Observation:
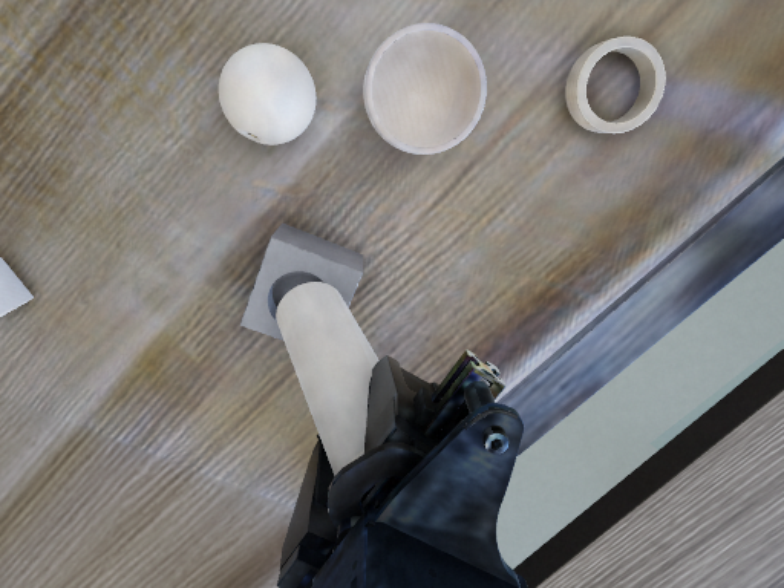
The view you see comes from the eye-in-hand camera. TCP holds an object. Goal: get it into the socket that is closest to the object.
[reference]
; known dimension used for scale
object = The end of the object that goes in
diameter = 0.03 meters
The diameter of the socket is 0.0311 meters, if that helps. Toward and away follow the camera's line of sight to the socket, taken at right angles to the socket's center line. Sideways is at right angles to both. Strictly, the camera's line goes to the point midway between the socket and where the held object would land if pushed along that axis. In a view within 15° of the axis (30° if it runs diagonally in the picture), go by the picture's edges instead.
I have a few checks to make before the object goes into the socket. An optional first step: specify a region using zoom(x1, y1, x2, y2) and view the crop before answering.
zoom(160, 200, 410, 450)
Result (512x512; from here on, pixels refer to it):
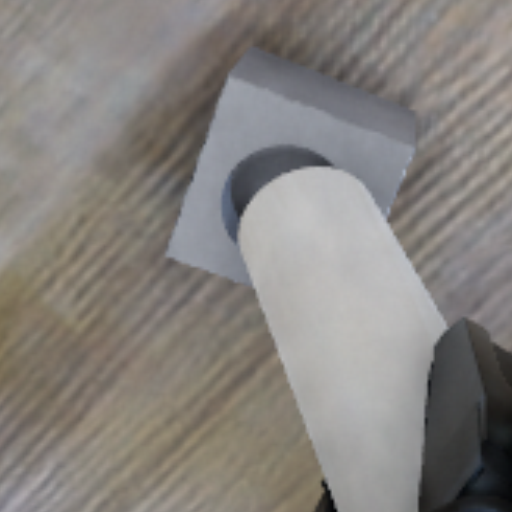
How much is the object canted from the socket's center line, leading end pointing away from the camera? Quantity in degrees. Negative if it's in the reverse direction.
-7
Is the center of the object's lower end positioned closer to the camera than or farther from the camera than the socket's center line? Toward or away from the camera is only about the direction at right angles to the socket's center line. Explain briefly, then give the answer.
Leading end at (308, 227), socket at (287, 208)
Gap along the axis ≈ 22.5 mm
Pushed straight in, it lands at (318, 193)
Its miss has a component of 24.0 px closer to the camera
Scale that way ≈ 4.0 px/mm
Offset = 24.0 / 4.0 = 6.0 mm
=> Closer
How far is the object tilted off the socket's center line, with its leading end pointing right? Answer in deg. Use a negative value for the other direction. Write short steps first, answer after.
Leading end at (308, 227)
50 mm back along its center line: (379, 378)
If it were straight, that would be at (277, 331)
The difference has a component of 113.8 px right
At about 5.73 px/mm, that's 113.8 / 5.73 = 19.9 mm
Its tail end leans asin(19.9 / 50) = 23° that way, so its leading end points left
=> -23
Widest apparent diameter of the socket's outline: 133 px
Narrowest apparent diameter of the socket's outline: 123 px
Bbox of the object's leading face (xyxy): [238, 166, 374, 284]
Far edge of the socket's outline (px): (268, 266)
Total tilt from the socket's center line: 24°
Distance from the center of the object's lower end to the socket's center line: 8.3 mm
